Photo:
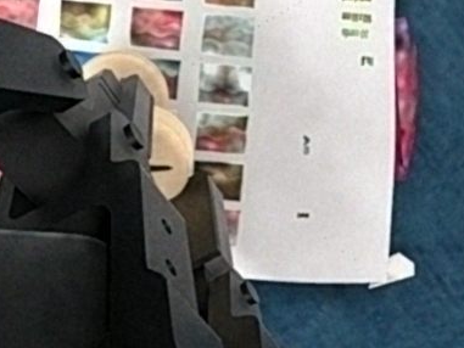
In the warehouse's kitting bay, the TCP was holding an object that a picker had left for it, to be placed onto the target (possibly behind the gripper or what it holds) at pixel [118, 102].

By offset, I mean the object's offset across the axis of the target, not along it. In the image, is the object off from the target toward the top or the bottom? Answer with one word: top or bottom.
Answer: bottom
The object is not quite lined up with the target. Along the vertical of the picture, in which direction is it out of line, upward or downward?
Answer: Downward
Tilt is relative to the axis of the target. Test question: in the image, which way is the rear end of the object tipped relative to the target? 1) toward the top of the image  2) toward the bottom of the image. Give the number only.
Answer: 2
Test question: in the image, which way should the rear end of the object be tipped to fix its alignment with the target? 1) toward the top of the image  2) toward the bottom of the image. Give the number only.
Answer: 1
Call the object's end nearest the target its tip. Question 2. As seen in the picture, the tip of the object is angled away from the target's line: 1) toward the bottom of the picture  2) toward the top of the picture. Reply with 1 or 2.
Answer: 2
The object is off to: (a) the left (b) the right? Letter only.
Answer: b
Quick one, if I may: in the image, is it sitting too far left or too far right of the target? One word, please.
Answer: right
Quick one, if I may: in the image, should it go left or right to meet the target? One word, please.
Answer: left
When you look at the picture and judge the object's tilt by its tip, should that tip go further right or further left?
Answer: The tip should go further left.
